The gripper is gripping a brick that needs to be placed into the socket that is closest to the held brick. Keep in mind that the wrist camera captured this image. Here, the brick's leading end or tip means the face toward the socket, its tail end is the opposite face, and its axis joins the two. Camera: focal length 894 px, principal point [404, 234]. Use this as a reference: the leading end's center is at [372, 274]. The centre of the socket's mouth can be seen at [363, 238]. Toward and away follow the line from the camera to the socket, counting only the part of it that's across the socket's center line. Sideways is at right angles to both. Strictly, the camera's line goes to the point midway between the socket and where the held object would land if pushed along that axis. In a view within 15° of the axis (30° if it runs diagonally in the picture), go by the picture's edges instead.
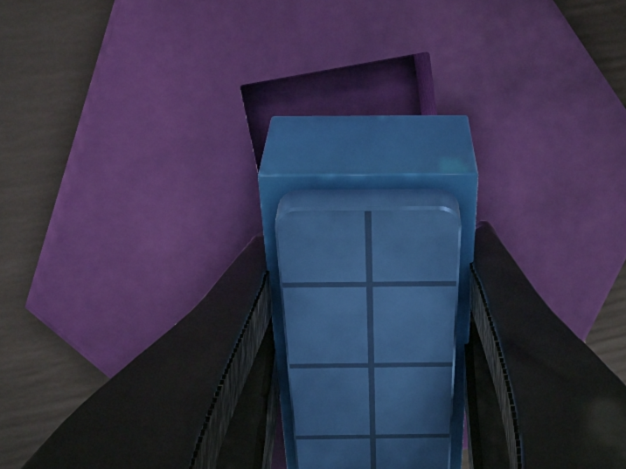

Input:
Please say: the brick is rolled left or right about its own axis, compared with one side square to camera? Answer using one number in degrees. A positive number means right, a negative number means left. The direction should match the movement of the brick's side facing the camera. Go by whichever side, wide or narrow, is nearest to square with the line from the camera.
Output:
-1

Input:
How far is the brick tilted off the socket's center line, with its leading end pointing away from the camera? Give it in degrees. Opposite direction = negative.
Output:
-7

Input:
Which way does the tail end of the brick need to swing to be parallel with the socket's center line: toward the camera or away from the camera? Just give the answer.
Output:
toward

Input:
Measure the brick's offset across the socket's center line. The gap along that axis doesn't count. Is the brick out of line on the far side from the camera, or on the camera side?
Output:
On the far side from the camera, 3.0 mm.

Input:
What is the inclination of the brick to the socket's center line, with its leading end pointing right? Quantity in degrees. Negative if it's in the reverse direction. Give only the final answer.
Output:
14

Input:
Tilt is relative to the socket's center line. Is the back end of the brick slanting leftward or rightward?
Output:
It slants leftward.

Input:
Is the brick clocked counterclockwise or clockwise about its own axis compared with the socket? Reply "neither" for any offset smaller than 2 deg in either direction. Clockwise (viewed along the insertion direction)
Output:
clockwise
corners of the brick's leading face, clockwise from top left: [270, 115], [468, 114], [454, 401], [295, 403]
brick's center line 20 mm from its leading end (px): [371, 347]
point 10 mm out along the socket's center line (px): [373, 259]
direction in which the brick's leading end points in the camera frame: [-0.02, -0.55, 0.83]
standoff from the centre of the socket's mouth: 9.5 mm
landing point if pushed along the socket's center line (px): [363, 253]
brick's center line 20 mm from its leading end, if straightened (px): [394, 326]
